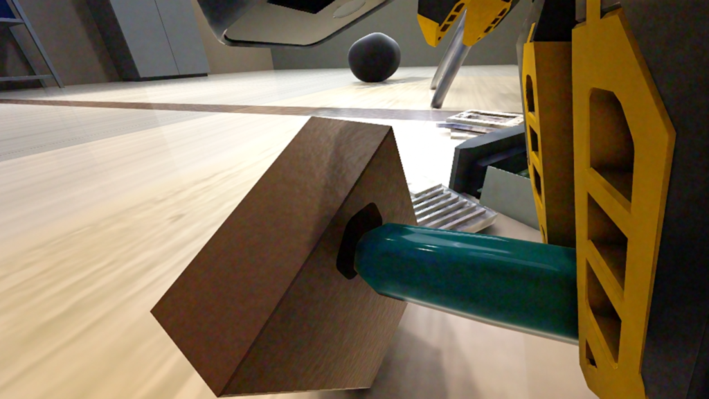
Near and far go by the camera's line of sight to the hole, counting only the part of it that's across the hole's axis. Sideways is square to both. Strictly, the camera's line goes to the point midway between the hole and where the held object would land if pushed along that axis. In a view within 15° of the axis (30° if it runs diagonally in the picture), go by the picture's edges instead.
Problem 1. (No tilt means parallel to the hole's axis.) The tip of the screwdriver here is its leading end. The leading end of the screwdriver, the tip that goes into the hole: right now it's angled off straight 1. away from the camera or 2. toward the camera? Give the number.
2
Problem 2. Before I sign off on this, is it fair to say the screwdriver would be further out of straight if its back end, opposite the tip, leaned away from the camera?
Yes
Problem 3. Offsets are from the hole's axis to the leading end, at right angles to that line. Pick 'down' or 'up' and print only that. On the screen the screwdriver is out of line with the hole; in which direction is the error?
down
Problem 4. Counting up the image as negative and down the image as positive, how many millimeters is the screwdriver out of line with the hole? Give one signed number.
+4 mm
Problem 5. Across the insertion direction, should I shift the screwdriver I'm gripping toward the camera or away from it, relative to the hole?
I should shift it away from the camera.
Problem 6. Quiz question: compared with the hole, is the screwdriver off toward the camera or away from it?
Toward it
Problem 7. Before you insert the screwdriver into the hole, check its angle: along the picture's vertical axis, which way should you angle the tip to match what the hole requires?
Up
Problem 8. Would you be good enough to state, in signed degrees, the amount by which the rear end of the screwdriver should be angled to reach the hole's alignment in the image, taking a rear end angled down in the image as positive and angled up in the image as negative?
+12°
